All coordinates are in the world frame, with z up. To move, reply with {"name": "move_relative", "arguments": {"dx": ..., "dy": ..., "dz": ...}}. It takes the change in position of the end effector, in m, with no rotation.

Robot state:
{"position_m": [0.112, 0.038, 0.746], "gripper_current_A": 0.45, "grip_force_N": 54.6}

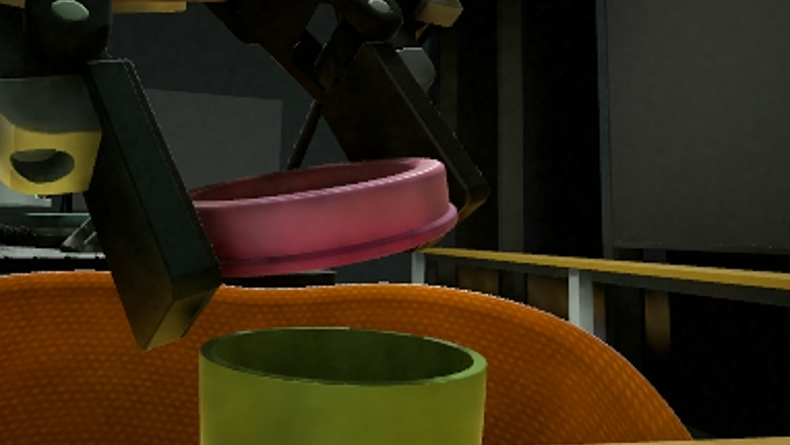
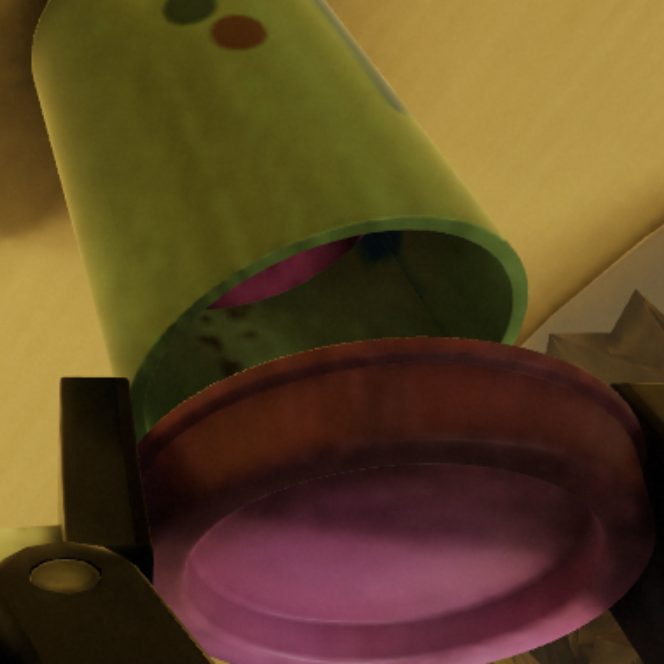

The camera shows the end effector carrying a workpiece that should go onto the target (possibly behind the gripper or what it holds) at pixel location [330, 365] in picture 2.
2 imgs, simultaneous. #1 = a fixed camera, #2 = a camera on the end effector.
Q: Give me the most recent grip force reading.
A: 54.6 N

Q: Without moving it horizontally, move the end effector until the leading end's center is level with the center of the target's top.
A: {"name": "move_relative", "arguments": {"dx": 0.000, "dy": 0.000, "dz": -0.018}}

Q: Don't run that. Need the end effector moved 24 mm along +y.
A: {"name": "move_relative", "arguments": {"dx": 0.000, "dy": 0.024, "dz": 0.000}}
